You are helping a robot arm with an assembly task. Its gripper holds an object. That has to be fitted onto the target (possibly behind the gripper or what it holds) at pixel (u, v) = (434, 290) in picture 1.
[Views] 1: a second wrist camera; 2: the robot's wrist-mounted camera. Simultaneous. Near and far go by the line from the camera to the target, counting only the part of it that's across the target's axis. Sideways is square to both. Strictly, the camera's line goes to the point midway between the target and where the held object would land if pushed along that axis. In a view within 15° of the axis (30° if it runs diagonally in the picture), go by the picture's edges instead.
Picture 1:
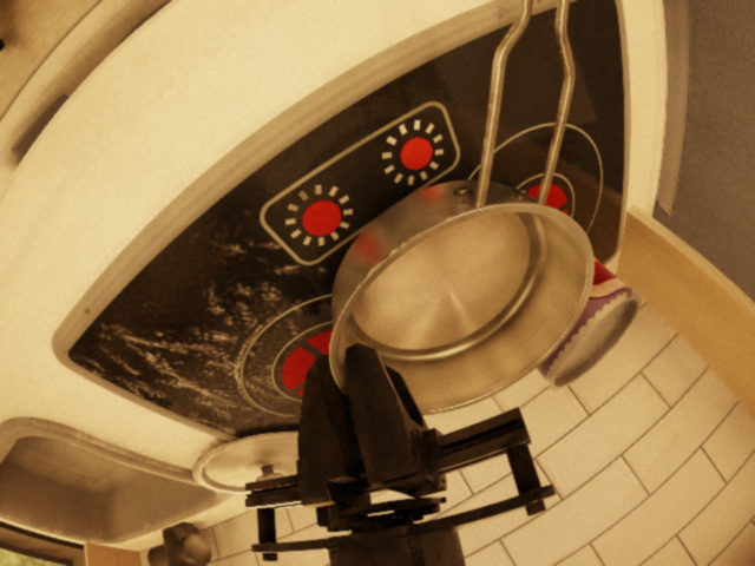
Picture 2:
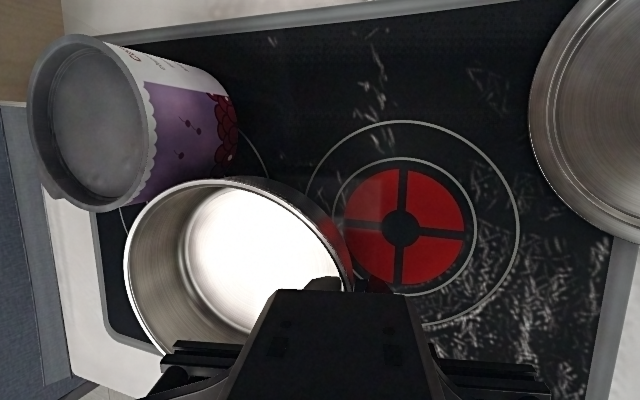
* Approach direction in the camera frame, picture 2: [0.35, -0.18, 0.92]
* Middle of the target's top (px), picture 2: [279, 226]
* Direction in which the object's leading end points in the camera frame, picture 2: [0.23, -0.29, 0.93]
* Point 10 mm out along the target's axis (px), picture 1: [445, 305]
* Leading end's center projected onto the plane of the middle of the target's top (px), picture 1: [430, 263]
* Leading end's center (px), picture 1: [445, 282]
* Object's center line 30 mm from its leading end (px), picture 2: [229, 302]
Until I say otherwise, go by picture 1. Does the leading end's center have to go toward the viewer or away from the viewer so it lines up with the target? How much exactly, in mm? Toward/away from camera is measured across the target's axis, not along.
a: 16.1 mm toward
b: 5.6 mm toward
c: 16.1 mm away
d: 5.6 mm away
c
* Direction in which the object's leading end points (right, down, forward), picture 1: [-0.23, -0.62, 0.75]
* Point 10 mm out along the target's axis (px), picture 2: [269, 231]
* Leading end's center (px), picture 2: [260, 266]
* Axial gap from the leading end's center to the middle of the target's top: 12.5 mm
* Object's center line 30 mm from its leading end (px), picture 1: [478, 338]
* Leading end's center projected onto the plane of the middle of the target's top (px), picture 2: [273, 257]
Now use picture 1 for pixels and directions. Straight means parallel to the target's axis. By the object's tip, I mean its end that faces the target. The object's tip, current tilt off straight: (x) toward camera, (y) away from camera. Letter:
y
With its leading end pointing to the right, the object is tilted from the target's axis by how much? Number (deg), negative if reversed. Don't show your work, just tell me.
6
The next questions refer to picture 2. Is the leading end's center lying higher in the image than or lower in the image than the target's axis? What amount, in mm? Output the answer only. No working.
Lower, 11.4 mm
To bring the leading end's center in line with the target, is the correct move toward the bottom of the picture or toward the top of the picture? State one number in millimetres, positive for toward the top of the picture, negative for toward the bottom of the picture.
11.4
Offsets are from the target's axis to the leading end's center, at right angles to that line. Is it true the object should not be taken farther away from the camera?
Yes
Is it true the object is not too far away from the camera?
No
